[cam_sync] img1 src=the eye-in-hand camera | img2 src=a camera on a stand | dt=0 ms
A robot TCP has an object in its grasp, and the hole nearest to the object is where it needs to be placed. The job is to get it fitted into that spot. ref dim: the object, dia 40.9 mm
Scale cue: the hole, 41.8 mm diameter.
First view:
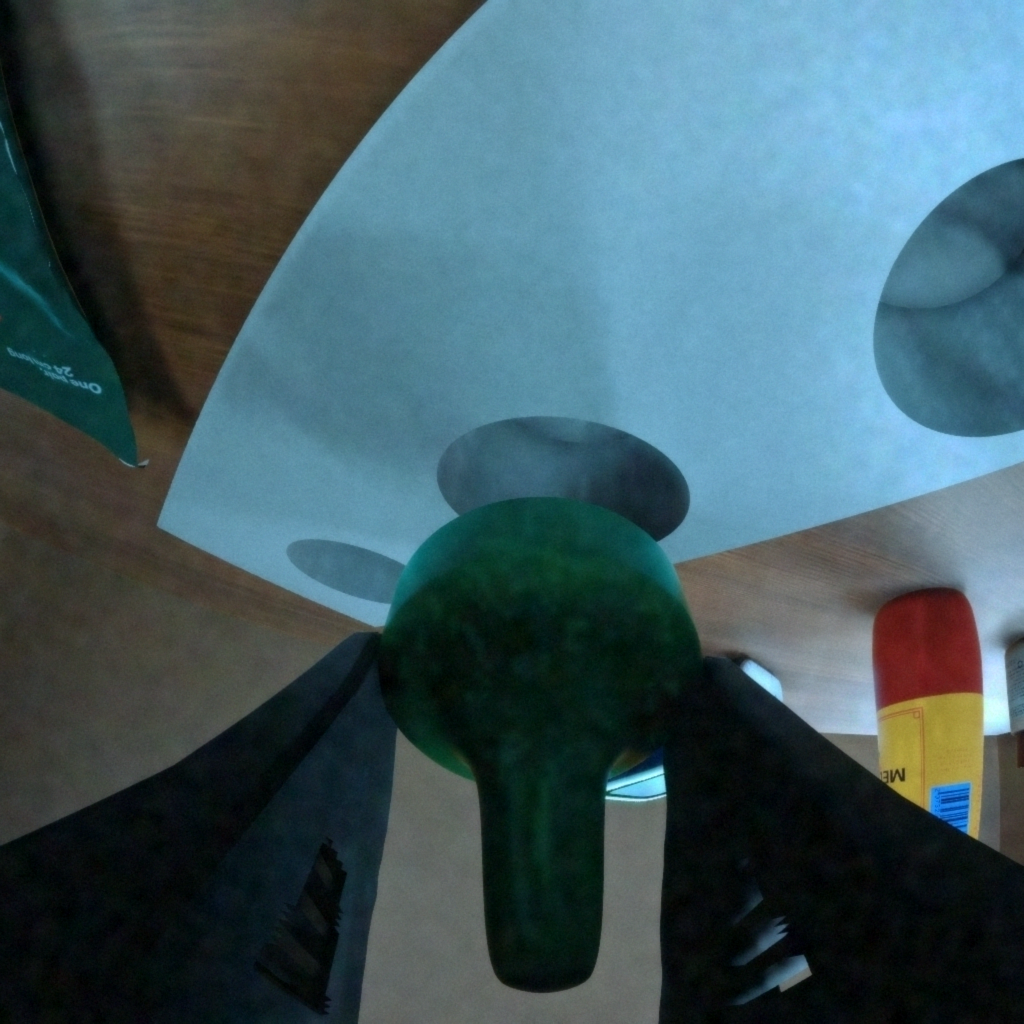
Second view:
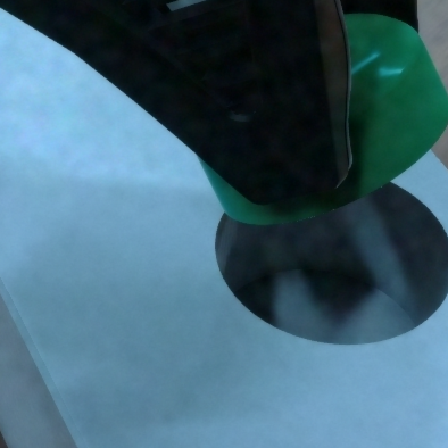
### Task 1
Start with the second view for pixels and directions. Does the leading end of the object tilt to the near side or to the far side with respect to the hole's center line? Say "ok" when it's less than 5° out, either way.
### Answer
Near side

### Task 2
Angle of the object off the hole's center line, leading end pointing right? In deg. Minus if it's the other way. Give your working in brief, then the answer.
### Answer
Leading end at x=335, y=151
10 mm back along its center line: x=310, y=99
If it were straight, that would be at x=343, y=105
The difference has a component of 33.6 px left
At about 6.29 px/mm, that's 33.6 / 6.29 = 5.3 mm
Its back end leans asin(5.3 / 10) = 32° that way, so its leading end points right
Answer: 32
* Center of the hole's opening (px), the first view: x=561, y=500
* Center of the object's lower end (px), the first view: x=538, y=629
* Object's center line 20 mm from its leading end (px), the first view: x=540, y=741
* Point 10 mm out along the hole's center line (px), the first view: x=554, y=555
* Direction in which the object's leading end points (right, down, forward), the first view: [0.03, -0.44, 0.90]
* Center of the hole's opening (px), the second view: x=335, y=249
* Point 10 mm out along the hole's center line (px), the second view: x=342, y=209
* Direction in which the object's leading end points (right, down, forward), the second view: [0.40, 0.83, 0.39]
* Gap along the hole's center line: 23.0 mm
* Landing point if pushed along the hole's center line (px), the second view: x=319, y=247
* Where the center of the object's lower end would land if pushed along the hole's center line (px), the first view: x=559, y=490
